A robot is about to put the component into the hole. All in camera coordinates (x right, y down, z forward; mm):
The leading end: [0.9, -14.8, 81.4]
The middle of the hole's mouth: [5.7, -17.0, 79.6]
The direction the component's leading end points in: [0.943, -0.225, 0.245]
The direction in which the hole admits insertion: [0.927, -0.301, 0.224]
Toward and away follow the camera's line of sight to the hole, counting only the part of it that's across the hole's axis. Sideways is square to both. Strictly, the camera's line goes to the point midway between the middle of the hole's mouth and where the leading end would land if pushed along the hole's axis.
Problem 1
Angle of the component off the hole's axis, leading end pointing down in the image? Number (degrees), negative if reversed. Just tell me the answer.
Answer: 4.6

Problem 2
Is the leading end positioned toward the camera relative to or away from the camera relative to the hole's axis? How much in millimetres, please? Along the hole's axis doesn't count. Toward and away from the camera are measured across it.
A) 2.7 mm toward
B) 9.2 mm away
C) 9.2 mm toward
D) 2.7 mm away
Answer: D

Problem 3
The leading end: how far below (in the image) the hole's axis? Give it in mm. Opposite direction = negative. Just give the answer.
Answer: 1.1
